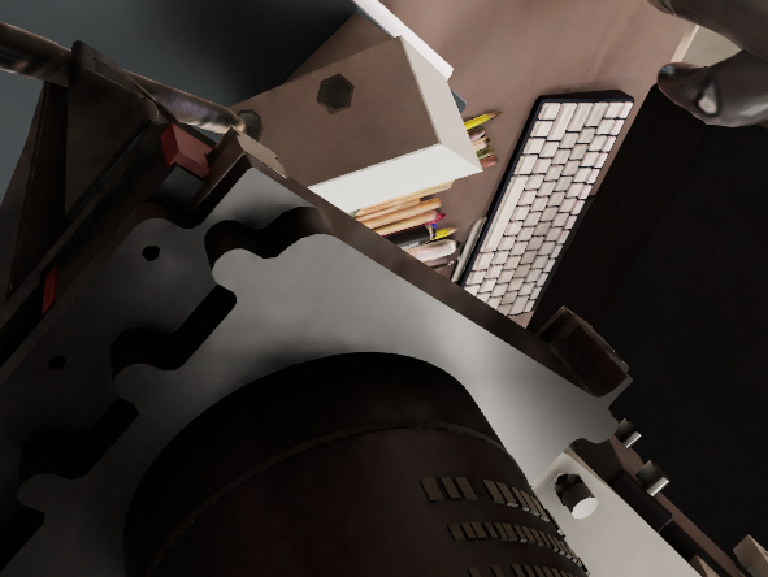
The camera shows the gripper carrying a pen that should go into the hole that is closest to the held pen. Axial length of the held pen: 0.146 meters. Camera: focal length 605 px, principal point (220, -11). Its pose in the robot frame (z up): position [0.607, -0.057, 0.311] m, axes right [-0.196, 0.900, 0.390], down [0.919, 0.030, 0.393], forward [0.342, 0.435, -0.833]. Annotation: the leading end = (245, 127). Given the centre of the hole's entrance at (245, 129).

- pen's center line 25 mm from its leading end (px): (209, 115)
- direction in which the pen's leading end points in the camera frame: [0.55, 0.35, 0.76]
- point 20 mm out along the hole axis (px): (216, 118)
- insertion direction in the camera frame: [0.55, 0.37, 0.74]
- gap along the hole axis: 2.8 mm
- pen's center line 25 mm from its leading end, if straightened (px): (208, 113)
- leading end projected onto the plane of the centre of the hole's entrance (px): (249, 129)
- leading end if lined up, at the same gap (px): (241, 128)
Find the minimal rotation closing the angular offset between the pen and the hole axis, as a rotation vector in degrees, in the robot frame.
[1, -1, -1]
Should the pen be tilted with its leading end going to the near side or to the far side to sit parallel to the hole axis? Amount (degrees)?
1° to the near side
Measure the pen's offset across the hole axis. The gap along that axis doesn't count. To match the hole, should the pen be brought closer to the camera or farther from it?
Farther
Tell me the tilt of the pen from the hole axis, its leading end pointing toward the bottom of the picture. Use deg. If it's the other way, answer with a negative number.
-1
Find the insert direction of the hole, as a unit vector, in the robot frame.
[0.49, 0.83, -0.26]
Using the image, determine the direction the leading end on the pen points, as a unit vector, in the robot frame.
[0.47, 0.84, -0.28]
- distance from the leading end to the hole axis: 1.9 mm
